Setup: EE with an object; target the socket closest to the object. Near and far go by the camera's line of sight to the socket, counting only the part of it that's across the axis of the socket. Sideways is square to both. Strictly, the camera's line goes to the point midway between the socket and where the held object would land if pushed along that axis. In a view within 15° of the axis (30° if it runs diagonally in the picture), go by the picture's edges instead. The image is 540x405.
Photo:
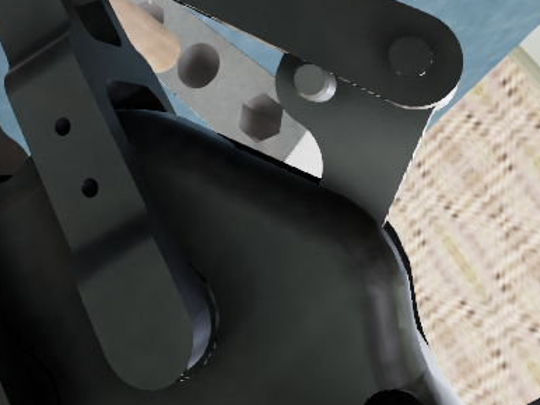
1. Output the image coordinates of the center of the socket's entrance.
(198, 65)

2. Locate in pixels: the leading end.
(162, 53)

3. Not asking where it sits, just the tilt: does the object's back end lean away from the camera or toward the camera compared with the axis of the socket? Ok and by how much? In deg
4° toward

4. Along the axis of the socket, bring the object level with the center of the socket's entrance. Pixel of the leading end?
(203, 79)

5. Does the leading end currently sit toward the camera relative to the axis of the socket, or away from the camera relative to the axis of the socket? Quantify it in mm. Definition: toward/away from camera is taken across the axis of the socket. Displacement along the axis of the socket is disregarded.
5.2 mm toward

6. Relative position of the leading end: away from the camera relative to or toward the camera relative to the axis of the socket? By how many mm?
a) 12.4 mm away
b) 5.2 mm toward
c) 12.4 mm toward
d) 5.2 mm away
b

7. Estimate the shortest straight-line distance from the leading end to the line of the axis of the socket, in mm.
6.1
